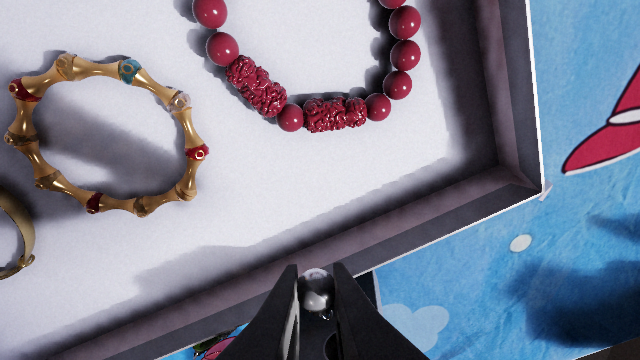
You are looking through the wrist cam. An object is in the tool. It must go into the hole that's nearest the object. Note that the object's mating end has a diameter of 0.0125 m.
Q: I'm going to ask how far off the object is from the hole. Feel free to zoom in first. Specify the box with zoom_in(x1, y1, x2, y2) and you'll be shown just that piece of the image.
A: zoom_in(270, 220, 410, 360)
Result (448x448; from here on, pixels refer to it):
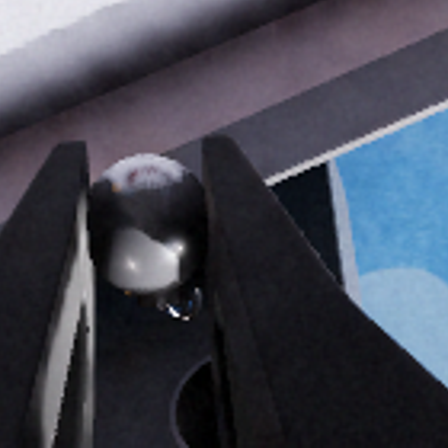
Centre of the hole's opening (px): [228, 404]
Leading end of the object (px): [186, 318]
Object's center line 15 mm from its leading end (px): [150, 230]
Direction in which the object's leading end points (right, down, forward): [0.26, 0.82, 0.51]
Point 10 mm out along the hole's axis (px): [207, 356]

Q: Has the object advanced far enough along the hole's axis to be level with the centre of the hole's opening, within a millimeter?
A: No
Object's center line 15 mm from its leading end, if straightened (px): [145, 224]

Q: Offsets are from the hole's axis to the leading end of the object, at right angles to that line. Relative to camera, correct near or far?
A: Far

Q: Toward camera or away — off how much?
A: 9.7 mm toward the camera.

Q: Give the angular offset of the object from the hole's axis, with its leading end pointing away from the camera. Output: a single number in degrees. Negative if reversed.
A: 4

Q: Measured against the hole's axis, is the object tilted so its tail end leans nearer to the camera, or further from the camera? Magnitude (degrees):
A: 4° nearer

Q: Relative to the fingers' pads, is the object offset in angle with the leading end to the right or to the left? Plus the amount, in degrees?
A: 14° right
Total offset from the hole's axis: 9.7 mm
